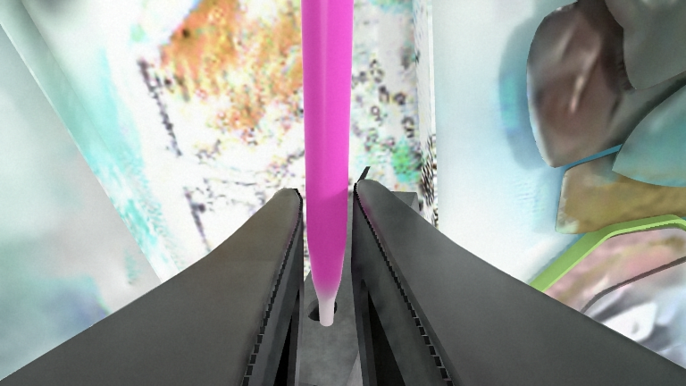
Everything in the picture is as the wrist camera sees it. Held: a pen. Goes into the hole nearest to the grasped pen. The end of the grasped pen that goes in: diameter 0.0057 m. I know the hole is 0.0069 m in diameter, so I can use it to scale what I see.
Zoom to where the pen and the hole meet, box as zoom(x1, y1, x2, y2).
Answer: zoom(230, 156, 460, 386)
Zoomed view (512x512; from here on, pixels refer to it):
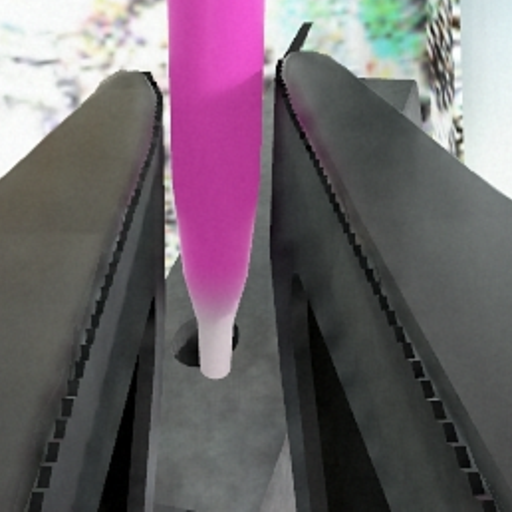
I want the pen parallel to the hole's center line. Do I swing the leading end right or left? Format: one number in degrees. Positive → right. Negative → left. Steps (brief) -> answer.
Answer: Leading end at (215, 367)
30 mm back along its center line: (216, 97)
If it were straight, that would be at (137, 103)
The difference has a component of 76.8 px right
At about 12.95 px/mm, that's 76.8 / 12.95 = 5.9 mm
Its tail end leans asin(5.9 / 30) = 11° that way, so its leading end points left
Answer: 11
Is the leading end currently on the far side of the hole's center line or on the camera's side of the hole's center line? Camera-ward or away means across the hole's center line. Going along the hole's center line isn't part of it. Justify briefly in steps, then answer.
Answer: Leading end at (215, 367), hole at (205, 340)
Gap along the axis ≈ 3.1 mm
Pushed straight in, it lands at (222, 389)
Its miss has a component of 52.4 px towards the camera
Scale that way ≈ 7.71 px/mm
Offset = 52.4 / 7.71 = 6.8 mm
Answer: camera's side
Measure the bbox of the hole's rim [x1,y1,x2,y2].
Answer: [170, 313, 239, 367]
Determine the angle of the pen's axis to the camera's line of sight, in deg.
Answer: 42°
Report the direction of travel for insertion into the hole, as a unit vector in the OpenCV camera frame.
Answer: [0.18, 0.82, 0.54]
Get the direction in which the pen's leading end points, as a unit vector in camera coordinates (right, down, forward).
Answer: [-0.02, 0.84, 0.54]
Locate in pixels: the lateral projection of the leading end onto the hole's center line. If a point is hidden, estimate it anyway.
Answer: (198, 318)
